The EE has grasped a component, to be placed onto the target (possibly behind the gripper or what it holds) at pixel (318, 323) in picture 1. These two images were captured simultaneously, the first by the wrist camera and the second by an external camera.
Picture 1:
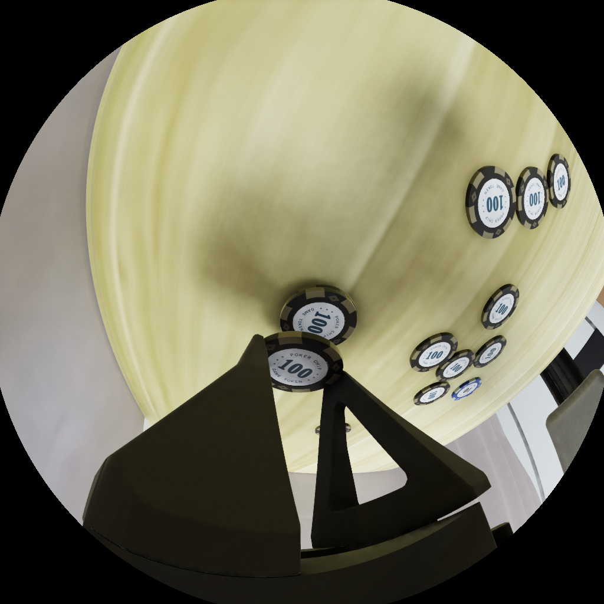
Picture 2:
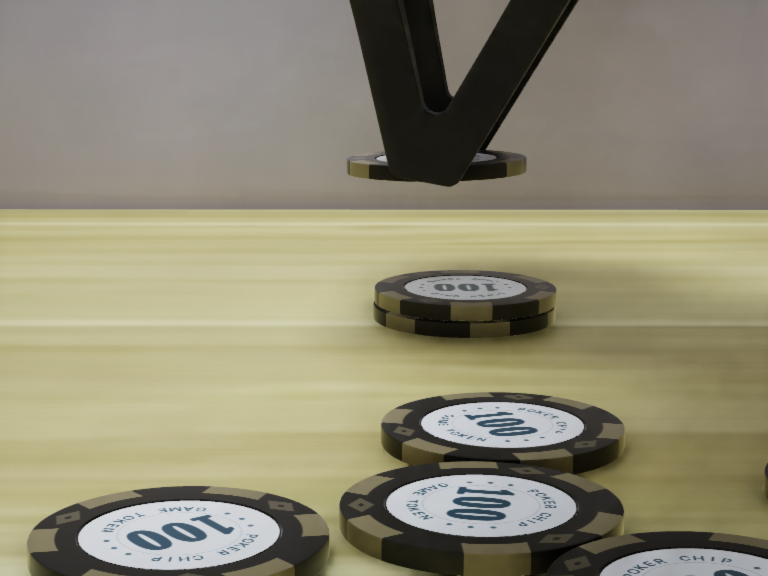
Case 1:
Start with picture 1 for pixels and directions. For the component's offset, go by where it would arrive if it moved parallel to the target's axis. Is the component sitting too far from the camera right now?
Yes

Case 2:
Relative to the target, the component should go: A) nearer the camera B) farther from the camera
A

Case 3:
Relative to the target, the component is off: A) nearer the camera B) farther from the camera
B

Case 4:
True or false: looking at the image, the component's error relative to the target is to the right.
False

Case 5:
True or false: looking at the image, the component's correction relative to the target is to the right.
True

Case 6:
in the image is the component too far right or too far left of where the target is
too far left

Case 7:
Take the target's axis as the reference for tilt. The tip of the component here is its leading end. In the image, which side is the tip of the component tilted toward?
Right

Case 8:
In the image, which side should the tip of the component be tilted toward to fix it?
Left

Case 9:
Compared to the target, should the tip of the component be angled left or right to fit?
Left.
